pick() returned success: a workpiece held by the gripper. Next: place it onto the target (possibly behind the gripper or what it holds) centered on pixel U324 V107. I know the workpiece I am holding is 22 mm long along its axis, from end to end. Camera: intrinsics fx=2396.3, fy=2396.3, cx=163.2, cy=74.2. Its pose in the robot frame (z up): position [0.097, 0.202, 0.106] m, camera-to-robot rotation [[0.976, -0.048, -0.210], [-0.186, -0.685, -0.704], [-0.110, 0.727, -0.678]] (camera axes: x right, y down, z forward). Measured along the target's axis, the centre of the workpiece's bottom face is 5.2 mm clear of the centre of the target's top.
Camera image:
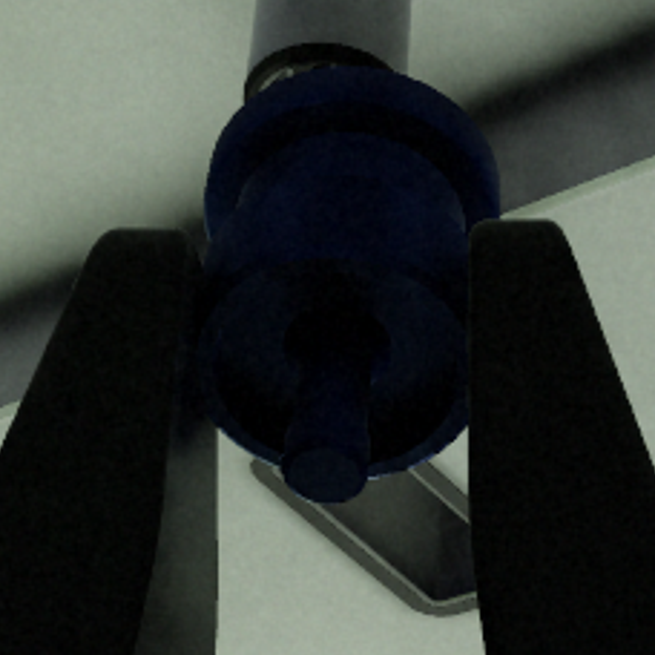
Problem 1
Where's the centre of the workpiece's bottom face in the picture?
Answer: x=354, y=185
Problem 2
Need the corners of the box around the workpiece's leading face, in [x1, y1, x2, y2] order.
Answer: [209, 61, 500, 302]
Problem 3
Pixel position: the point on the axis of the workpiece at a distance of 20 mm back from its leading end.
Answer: x=327, y=448
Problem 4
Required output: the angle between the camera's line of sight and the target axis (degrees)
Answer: 47.6°
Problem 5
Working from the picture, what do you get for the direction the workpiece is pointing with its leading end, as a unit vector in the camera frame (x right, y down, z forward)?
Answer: [0.12, -0.52, 0.85]
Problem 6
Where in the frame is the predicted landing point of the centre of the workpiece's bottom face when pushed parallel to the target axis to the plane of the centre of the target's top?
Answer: x=359, y=107
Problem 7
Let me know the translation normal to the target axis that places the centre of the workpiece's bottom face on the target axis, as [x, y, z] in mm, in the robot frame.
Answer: [-1.8, 0.1, 0.0]
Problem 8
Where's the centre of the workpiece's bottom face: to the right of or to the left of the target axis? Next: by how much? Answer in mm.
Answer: Right, 1.8 mm
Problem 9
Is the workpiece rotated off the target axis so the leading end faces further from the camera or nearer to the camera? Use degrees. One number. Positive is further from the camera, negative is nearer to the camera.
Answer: 15.4
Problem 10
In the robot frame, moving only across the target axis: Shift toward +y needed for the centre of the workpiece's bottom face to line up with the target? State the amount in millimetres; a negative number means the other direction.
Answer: 0.1
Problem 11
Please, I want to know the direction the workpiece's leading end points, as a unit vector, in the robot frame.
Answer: [-0.03, -0.26, -0.96]
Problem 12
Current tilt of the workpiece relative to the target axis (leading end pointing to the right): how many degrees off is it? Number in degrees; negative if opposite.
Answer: 1.0
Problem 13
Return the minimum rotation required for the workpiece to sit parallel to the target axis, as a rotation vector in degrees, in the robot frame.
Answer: [15, -2, 0]
